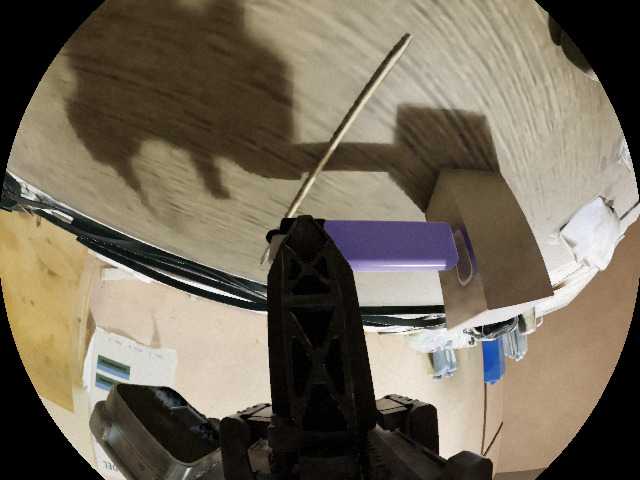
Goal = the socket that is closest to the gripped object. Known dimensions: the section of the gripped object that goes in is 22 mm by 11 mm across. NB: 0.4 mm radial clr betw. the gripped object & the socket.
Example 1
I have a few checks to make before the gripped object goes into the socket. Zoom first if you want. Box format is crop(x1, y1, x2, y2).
crop(310, 160, 500, 350)
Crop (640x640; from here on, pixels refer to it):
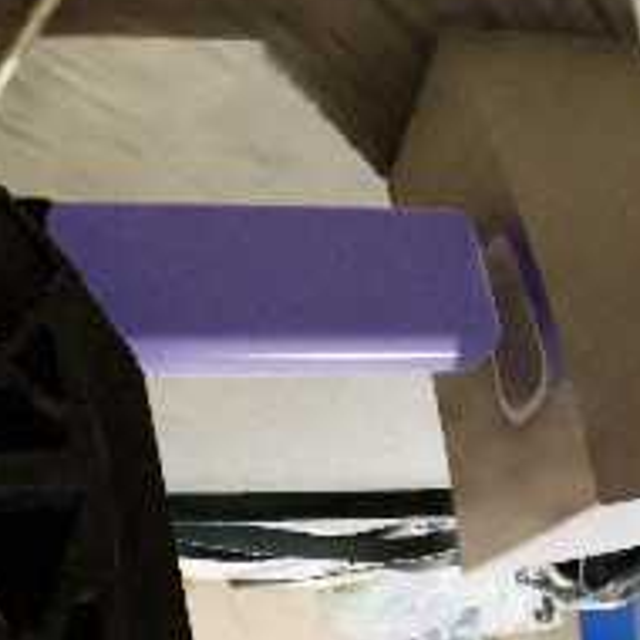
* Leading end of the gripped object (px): (479, 288)
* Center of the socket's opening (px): (507, 322)
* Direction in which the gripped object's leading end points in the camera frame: [1.00, 0.01, -0.07]
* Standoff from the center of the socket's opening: 1.6 mm
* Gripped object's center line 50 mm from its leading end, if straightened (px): (118, 301)
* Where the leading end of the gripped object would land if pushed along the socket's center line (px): (489, 288)

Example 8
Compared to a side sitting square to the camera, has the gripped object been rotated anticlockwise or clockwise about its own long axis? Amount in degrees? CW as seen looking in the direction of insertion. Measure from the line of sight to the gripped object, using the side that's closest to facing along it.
Anticlockwise, 29°

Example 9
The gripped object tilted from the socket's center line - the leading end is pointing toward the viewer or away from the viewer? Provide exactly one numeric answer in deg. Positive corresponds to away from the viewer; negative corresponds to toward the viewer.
3

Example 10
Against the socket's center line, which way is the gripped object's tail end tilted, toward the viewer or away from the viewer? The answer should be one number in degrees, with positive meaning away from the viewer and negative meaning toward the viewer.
-3

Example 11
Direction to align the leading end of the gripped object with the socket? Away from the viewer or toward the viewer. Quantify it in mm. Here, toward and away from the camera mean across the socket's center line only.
Toward, 5.1 mm

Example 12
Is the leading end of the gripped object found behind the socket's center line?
Yes
